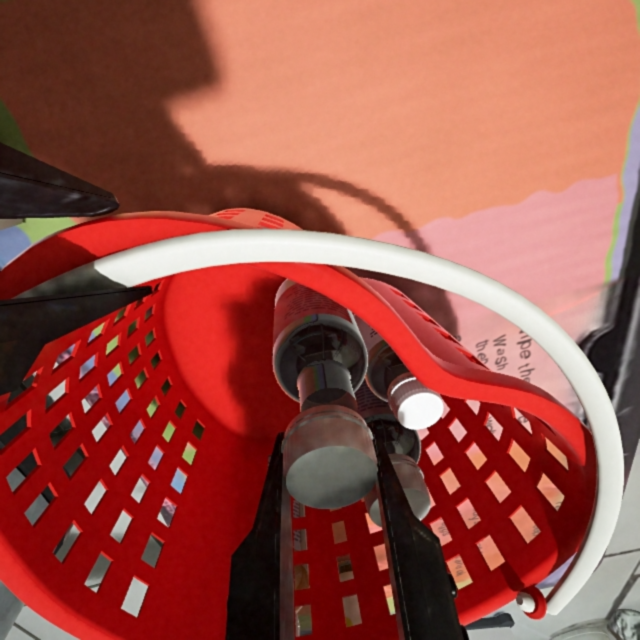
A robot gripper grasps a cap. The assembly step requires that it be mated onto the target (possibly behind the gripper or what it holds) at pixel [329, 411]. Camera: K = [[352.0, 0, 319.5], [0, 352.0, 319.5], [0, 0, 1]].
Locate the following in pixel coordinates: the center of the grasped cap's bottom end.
[326, 436]
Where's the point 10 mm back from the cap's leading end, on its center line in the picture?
[329, 461]
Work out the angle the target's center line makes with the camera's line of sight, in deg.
42
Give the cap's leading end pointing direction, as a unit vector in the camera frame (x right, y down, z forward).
[-0.08, -0.46, 0.89]
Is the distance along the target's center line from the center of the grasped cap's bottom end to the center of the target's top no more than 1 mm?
No
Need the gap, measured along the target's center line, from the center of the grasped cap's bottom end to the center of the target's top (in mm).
12.2
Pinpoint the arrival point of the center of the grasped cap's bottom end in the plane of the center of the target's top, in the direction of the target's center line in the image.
[322, 410]
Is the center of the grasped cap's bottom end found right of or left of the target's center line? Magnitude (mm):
2.3 mm left
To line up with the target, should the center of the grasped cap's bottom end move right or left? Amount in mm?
2.3 mm right
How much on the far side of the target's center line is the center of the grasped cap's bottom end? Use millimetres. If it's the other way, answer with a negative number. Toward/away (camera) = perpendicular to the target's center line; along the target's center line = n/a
-0.5
